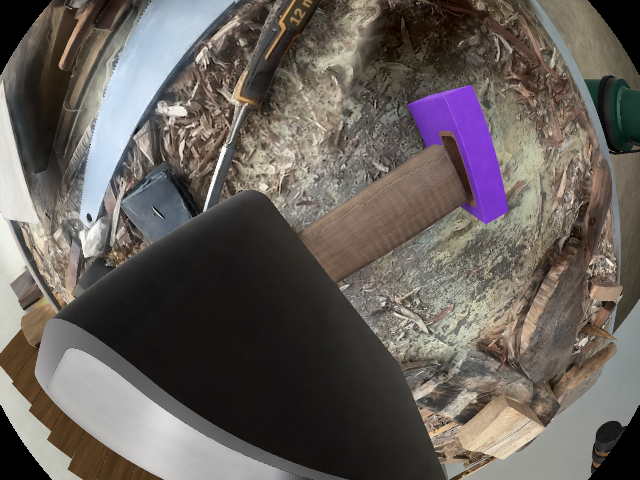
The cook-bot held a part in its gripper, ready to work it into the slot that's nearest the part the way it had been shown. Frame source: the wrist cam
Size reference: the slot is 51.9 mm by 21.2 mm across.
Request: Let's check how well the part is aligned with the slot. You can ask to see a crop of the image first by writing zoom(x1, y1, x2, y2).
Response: zoom(290, 80, 550, 340)
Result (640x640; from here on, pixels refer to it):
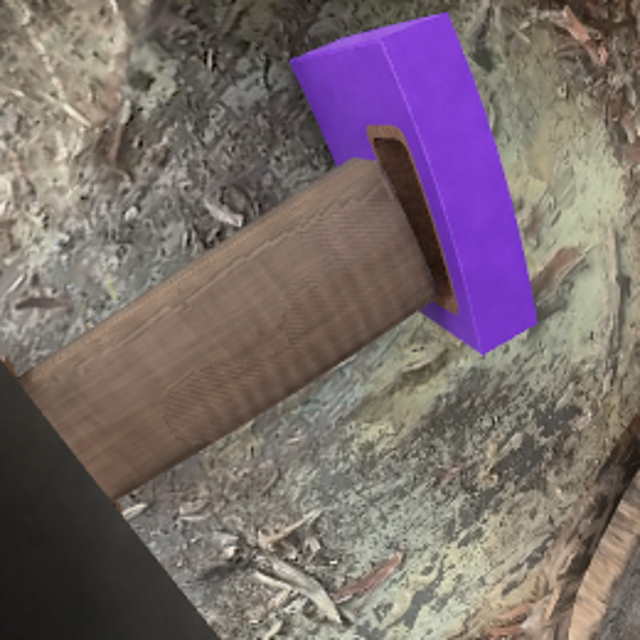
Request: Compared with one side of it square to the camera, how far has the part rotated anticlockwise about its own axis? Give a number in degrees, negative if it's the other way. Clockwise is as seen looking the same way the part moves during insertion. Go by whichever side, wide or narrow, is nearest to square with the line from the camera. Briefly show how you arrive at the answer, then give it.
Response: Across its leading end, its midline runs from (368, 156) to (427, 289)
Square to the camera, that would run from (356, 160) to (441, 293)
So it's rolled about 25° clockwise
=> -25
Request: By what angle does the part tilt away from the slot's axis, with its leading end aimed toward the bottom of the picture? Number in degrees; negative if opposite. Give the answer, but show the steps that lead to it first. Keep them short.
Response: Leading end at (400, 225)
50 mm back along its center line: (266, 314)
If it were straight, that would be at (257, 297)
The difference has a component of 18.7 px toward the bottom of the picture
At about 3.49 px/mm, that's 18.7 / 3.49 = 5.4 mm
Its back end leans asin(5.4 / 50) = 6° that way, so its leading end points toward the top of the picture
=> -6
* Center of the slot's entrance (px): (415, 219)
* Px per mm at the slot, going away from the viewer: 1.3
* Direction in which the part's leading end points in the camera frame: [0.82, -0.53, -0.22]
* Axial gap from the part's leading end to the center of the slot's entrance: 4.4 mm
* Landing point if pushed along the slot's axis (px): (412, 219)
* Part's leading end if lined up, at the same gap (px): (403, 225)
